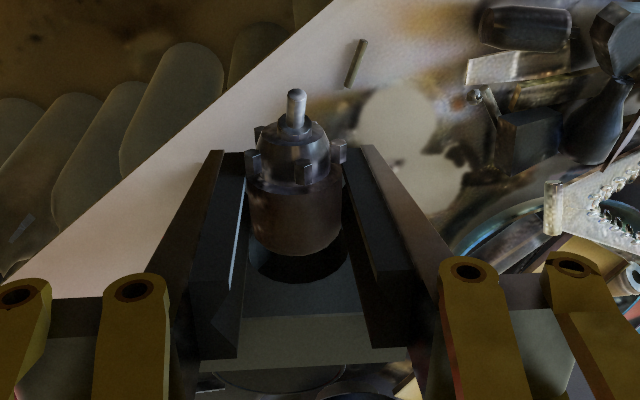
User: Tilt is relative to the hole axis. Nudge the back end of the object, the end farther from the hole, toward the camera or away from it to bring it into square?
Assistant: Toward the camera
